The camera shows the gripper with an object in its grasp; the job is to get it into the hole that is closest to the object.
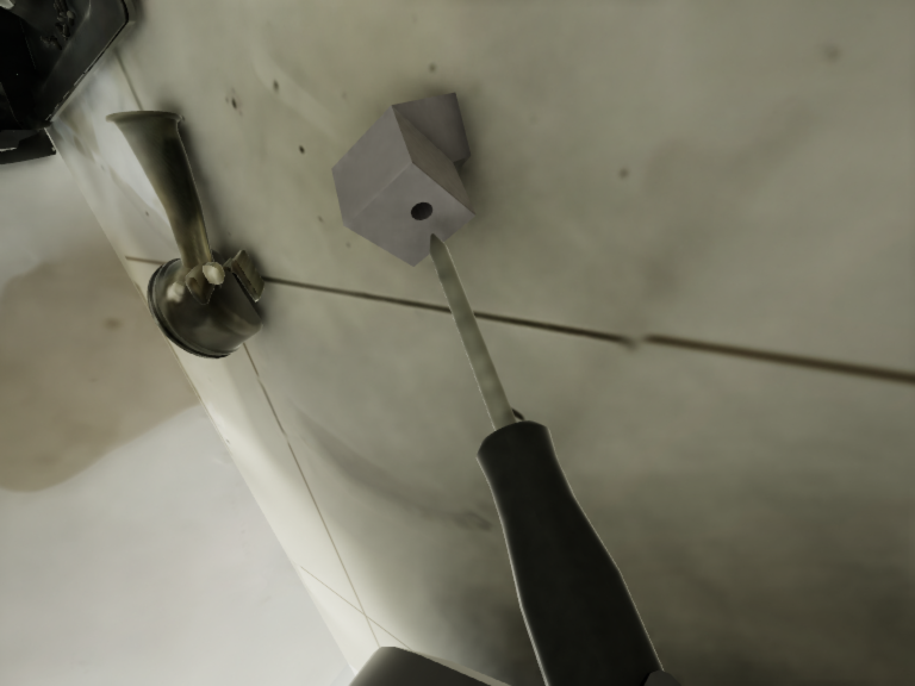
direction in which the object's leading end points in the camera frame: [-0.29, -0.81, 0.52]

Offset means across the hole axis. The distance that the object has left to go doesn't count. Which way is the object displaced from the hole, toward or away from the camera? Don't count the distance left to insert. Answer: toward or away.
away

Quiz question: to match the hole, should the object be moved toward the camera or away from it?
Toward it
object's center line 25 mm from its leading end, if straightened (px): (457, 303)
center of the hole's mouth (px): (421, 211)
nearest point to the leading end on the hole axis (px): (427, 227)
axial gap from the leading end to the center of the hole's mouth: 7 mm

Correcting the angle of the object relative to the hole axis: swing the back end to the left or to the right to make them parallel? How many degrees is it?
1 degree left
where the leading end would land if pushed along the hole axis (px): (426, 218)
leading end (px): (432, 235)
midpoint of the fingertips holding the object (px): (637, 678)
